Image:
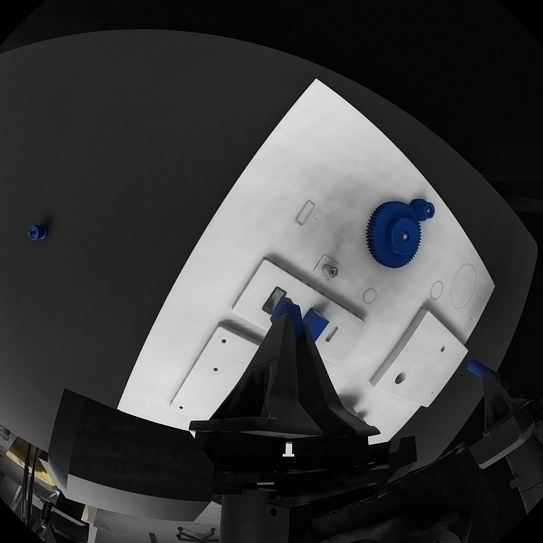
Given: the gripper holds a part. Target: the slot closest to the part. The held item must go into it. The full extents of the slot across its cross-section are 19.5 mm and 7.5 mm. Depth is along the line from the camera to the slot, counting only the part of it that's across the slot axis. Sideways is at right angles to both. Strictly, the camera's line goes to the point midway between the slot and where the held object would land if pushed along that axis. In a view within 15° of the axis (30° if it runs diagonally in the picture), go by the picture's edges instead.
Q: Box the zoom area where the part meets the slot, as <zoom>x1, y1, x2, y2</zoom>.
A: <zoom>220, 260, 320, 360</zoom>
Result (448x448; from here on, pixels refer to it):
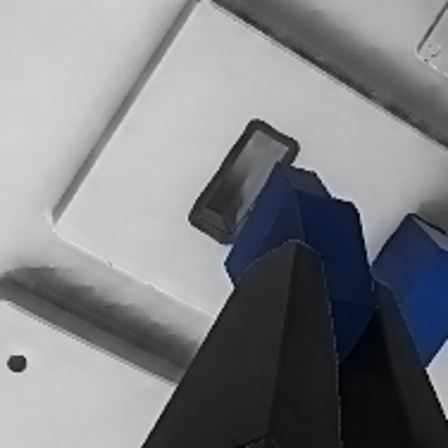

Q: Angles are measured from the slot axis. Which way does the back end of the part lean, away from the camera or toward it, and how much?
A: Away from the camera, 13 degrees.

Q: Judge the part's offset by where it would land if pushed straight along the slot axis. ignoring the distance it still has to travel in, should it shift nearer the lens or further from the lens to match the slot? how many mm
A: further from the lens, 8 mm

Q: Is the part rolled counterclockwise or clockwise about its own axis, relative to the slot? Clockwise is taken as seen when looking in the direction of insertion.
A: Counterclockwise

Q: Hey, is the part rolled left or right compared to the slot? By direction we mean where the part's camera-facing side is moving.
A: Left

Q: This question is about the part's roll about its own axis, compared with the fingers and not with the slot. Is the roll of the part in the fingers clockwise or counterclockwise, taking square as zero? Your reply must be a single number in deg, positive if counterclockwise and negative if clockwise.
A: 13
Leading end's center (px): (269, 219)
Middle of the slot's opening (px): (243, 183)
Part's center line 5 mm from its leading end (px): (279, 238)
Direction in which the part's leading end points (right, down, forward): [-0.26, -0.41, 0.87]
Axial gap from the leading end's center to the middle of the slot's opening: 35 mm
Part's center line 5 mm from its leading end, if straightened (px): (277, 232)
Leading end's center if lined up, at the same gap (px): (289, 261)
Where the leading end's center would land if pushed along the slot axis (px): (226, 147)
